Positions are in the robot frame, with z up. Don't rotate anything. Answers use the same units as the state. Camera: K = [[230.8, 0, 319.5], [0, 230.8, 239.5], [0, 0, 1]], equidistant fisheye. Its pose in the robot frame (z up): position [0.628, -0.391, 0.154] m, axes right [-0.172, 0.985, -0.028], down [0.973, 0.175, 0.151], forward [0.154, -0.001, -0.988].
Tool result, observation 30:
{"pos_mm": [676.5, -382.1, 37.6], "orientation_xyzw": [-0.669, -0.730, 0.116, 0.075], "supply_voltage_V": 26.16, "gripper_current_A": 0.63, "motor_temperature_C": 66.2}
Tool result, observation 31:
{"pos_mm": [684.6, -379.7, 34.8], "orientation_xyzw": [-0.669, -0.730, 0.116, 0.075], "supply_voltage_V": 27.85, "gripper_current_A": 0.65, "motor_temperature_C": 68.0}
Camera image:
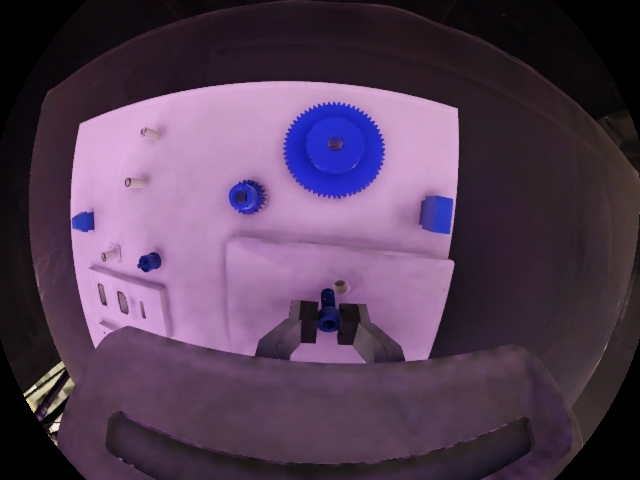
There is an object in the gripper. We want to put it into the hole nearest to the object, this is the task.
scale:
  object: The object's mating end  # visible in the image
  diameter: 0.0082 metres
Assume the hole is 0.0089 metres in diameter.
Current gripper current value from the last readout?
0.65 A

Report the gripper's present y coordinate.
-379.7 mm

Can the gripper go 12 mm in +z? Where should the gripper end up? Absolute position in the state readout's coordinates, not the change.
[684.6, -379.7, 46.8]

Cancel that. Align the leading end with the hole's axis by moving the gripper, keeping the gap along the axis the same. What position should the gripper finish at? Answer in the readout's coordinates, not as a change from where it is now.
[679.8, -372.4, 34.8]
